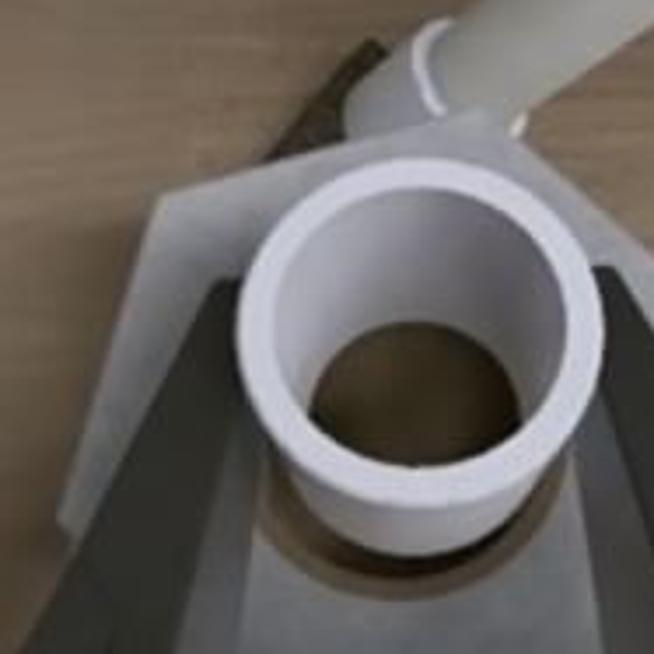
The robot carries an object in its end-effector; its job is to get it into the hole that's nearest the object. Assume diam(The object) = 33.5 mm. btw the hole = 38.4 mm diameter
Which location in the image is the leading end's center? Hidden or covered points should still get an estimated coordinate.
(414, 422)

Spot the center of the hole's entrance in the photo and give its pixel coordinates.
(399, 428)

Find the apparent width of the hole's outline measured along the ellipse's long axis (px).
301

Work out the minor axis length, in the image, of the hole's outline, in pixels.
294

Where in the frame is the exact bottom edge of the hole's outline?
(401, 579)

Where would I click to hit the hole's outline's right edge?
(549, 422)

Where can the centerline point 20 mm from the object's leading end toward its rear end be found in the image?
(416, 381)

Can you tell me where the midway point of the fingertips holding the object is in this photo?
(400, 296)

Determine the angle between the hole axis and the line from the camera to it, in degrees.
8

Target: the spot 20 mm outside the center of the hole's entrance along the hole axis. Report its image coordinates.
(398, 403)

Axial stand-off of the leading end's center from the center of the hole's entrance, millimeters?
Hard to tell when looking along the axis: probably 0 to 8 mm. A side view would help.

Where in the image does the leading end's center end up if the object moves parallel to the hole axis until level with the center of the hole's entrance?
(414, 425)

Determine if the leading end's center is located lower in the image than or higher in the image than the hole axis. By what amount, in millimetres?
0.4 mm higher

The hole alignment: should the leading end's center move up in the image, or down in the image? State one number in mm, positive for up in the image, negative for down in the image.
-0.4

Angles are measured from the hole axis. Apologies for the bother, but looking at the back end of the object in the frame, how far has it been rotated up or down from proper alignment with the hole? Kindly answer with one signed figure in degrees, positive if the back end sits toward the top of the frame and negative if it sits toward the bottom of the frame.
+4°

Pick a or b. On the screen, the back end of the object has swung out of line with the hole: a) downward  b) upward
b
